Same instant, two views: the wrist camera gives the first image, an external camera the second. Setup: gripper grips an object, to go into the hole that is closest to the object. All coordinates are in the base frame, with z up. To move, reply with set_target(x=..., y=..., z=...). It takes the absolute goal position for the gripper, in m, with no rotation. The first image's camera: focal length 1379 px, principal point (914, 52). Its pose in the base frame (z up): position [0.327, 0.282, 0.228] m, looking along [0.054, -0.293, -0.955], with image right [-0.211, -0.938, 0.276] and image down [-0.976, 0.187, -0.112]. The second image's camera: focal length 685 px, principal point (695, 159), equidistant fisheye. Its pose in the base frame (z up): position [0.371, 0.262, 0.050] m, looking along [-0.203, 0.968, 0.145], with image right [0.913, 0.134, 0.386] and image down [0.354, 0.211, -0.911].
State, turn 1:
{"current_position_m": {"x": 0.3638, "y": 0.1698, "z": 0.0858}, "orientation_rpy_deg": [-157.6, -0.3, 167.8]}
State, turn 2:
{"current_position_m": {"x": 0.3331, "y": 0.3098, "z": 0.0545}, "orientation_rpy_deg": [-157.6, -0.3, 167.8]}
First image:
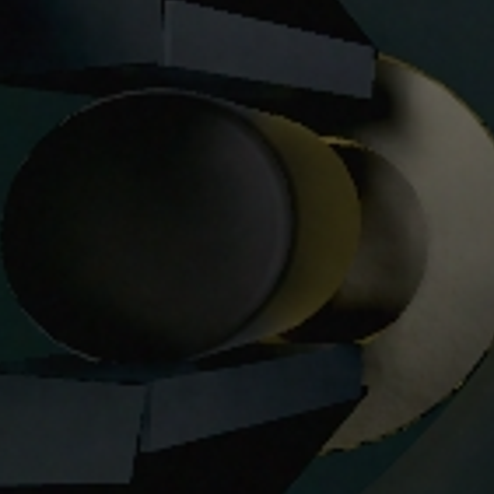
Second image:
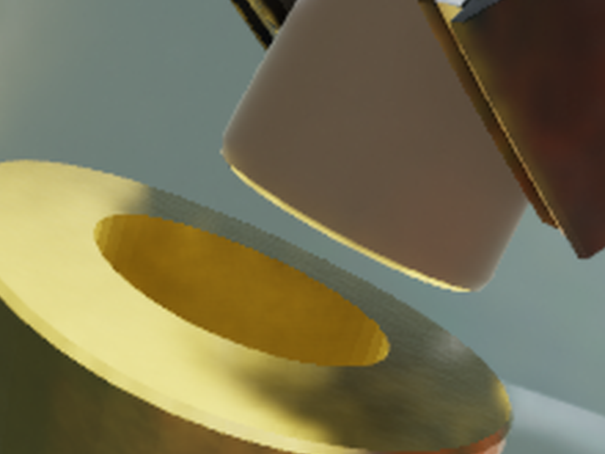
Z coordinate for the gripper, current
0.0545 m
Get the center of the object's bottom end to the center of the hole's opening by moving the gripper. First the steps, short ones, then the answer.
Now at {"x": 0.3331, "y": 0.3098, "z": 0.0545}
Move by {"x": -0.0043, "y": -0.0061, "z": -0.0082}
x: 0.3331 - 0.0043 = 0.3288
y: 0.3098 - 0.0061 = 0.3037
z: 0.0545 - 0.0082 = 0.0463
Answer: set_target(x=0.3288, y=0.3037, z=0.0463)
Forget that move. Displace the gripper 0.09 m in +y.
set_target(x=0.3331, y=0.3998, z=0.0545)
